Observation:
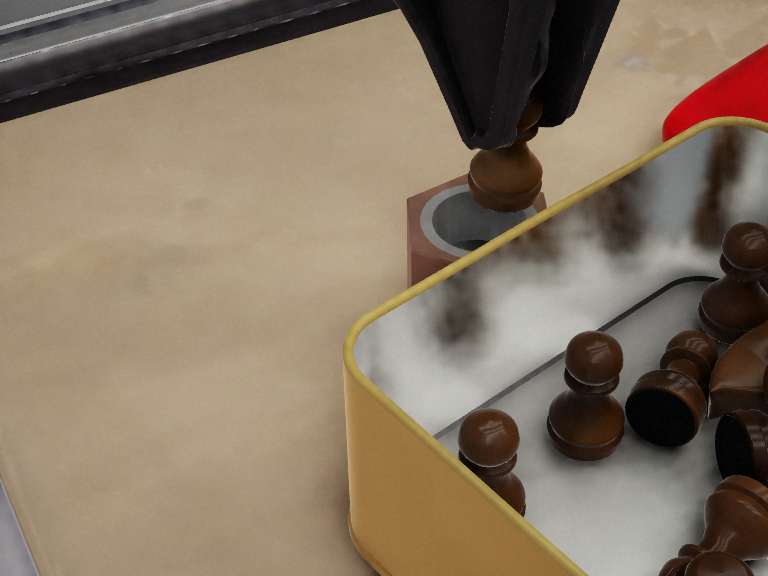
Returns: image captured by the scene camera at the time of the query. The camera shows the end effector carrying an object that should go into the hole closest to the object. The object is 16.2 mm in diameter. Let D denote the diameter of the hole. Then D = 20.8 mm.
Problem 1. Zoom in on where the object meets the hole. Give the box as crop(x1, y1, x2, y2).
crop(380, 110, 620, 350)
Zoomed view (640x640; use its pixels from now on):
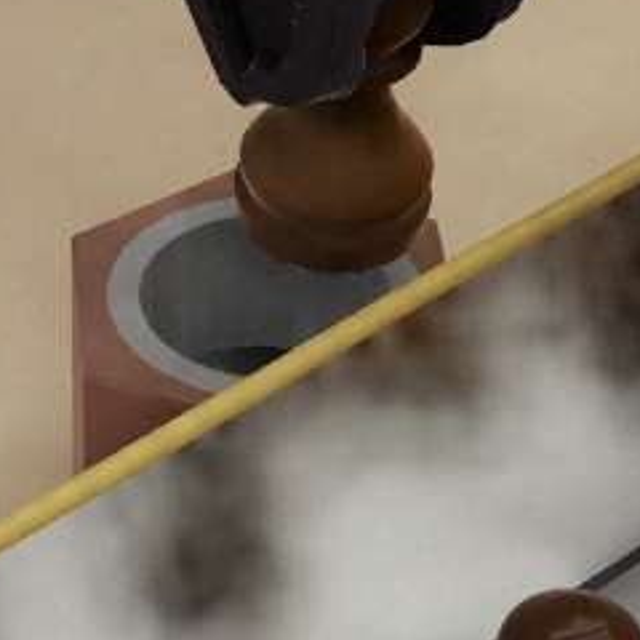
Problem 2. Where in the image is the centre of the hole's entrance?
(265, 294)
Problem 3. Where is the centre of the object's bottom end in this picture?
(328, 217)
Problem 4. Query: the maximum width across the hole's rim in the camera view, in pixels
254 px
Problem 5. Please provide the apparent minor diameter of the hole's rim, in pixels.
162 px
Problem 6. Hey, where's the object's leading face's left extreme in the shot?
(233, 209)
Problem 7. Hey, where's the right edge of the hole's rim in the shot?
(393, 299)
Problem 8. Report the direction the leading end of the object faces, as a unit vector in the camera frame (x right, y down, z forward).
[-0.03, 0.71, 0.71]
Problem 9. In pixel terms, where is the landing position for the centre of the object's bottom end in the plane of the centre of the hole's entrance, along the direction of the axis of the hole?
(326, 253)
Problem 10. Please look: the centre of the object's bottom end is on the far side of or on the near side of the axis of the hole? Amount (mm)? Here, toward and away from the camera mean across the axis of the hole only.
far side, 5.7 mm
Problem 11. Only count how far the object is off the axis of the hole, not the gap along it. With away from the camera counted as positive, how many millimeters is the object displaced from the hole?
5.7 mm
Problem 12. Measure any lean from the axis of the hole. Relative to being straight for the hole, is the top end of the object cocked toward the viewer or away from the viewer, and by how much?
Toward the viewer, 2°
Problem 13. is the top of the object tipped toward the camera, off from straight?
yes
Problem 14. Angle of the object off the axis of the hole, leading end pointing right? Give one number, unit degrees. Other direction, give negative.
-3
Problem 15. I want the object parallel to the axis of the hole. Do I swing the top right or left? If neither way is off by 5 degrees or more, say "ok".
ok
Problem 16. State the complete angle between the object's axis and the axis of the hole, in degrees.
4 degrees
